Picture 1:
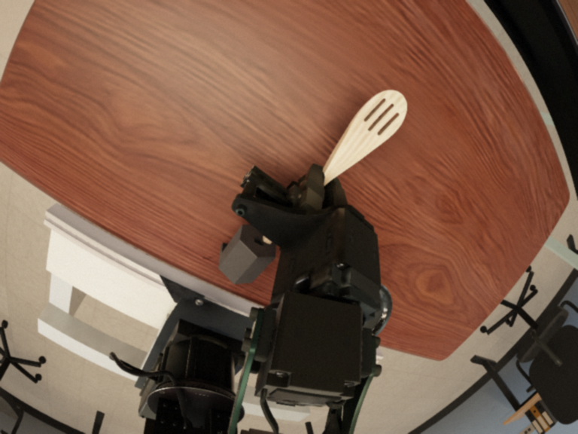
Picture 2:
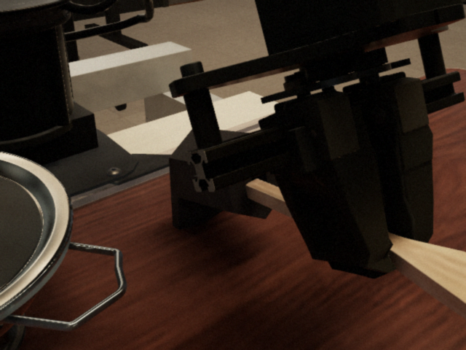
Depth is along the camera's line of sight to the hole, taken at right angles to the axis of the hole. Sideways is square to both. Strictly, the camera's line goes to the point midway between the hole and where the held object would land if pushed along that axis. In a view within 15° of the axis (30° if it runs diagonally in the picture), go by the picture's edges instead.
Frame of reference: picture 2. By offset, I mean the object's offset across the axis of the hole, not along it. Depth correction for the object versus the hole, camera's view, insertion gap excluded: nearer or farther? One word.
farther

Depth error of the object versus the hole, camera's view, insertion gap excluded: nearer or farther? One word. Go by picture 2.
nearer

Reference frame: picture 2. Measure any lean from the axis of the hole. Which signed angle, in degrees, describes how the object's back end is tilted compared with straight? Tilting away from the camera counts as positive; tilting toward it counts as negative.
-2°

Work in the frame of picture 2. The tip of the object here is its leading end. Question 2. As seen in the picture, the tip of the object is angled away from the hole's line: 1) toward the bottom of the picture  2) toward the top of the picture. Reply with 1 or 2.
2

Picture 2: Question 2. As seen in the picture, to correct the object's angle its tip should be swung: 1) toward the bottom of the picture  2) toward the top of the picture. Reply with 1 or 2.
1

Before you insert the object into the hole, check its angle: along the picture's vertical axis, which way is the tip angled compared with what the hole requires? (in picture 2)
Up

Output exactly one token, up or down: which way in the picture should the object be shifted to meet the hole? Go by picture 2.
up

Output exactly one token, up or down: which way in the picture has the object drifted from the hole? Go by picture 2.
down
